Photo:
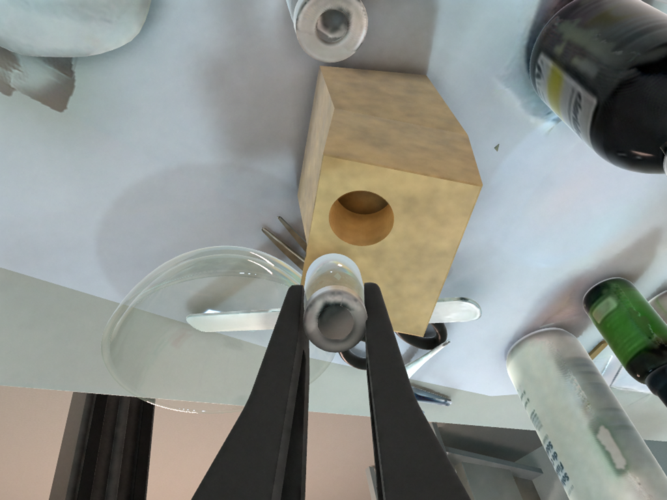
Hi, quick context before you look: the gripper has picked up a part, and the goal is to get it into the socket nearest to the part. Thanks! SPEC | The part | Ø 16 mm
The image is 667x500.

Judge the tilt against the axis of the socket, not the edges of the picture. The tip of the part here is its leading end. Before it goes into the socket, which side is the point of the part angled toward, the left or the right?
It's angled toward the left.
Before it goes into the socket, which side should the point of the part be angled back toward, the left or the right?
It should be angled back toward the right.
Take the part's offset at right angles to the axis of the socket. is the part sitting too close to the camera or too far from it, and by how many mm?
too far from the camera, 2.7 mm
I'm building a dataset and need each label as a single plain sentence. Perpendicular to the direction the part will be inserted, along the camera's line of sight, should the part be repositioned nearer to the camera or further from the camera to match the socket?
It should be repositioned nearer to the camera.
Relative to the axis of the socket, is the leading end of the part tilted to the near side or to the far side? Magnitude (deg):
24 degrees to the far side
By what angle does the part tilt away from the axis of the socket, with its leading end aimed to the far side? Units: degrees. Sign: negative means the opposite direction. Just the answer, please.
24
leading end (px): (333, 280)
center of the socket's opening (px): (361, 219)
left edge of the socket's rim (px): (328, 215)
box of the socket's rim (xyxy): [328, 190, 394, 246]
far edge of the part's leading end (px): (331, 307)
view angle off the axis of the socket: 32 degrees
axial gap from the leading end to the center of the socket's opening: 30.0 mm
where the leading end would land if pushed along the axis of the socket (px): (341, 223)
